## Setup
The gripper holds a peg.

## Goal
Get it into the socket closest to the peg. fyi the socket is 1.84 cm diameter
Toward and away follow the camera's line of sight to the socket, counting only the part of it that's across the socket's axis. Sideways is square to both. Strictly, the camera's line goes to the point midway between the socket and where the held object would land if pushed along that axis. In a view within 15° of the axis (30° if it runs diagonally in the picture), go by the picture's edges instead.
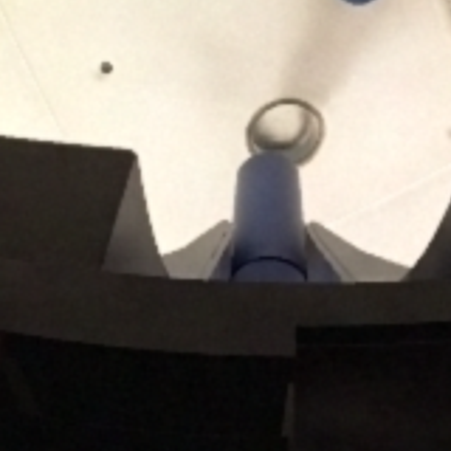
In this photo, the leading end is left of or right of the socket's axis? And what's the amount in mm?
left, 9.2 mm

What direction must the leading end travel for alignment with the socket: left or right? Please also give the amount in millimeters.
right, 9.2 mm

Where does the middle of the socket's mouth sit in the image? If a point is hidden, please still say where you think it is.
(286, 135)

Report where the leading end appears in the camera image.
(267, 179)

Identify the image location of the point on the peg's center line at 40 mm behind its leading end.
(268, 265)

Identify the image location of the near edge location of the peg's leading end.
(255, 153)

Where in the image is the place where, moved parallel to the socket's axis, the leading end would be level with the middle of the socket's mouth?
(252, 142)
